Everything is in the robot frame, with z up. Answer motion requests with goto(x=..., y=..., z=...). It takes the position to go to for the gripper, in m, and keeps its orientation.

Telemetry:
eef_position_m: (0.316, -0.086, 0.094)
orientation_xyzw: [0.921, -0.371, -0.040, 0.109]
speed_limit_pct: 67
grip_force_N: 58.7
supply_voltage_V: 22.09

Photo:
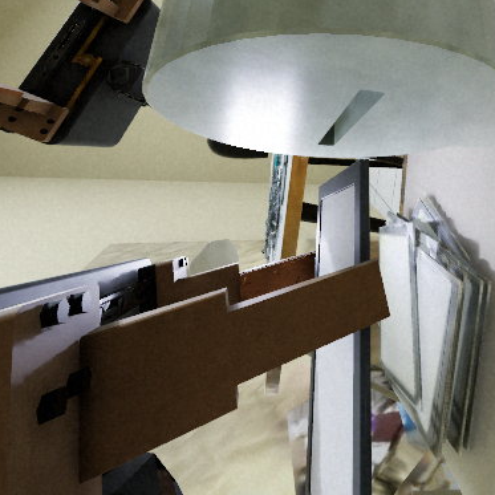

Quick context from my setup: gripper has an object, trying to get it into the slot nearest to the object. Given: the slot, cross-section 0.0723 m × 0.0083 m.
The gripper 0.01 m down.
goto(x=0.316, y=-0.086, z=0.084)
